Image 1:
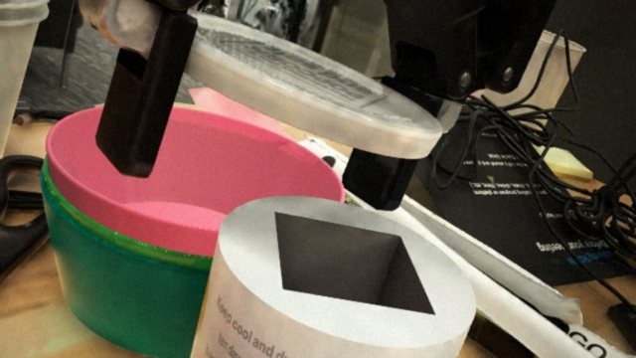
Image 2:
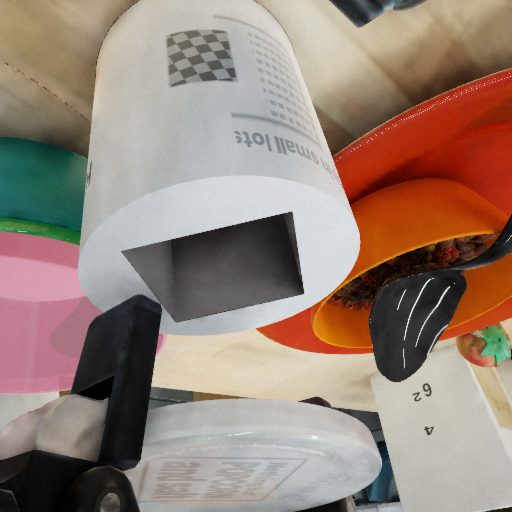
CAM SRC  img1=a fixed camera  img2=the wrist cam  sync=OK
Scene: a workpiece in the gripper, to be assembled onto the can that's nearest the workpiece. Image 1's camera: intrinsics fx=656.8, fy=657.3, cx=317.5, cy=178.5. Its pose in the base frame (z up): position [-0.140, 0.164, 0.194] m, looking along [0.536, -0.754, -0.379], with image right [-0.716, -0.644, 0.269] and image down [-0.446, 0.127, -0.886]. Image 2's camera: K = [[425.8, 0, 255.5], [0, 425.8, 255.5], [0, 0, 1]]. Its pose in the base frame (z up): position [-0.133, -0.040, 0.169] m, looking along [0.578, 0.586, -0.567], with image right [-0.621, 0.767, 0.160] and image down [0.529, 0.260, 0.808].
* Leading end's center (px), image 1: (295, 92)
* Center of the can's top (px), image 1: (349, 259)
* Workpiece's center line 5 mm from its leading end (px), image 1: (302, 74)
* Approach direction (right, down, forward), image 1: [-0.27, 0.89, 0.38]
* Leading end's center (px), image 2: (227, 458)
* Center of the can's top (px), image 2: (225, 275)
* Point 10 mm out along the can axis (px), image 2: (230, 308)
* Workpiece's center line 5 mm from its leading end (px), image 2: (228, 478)
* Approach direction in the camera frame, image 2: [-0.16, -0.81, 0.57]
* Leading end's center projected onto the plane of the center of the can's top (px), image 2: (212, 323)
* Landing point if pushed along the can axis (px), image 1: (259, 224)
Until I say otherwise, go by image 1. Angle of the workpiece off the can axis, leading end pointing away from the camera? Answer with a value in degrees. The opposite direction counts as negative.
-6
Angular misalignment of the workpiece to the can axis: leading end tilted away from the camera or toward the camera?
Toward
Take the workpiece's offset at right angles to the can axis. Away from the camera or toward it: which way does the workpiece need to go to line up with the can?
toward
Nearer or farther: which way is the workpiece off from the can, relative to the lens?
Farther
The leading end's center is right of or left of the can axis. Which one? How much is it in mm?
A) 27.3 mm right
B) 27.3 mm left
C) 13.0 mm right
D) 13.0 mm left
B
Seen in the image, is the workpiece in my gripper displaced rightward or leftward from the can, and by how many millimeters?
Leftward, 27.3 mm
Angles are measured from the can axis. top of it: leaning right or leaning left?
right
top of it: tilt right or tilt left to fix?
left
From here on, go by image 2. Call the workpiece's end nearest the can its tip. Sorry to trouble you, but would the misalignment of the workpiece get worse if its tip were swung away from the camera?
Yes
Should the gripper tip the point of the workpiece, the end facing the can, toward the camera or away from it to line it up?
Toward the camera
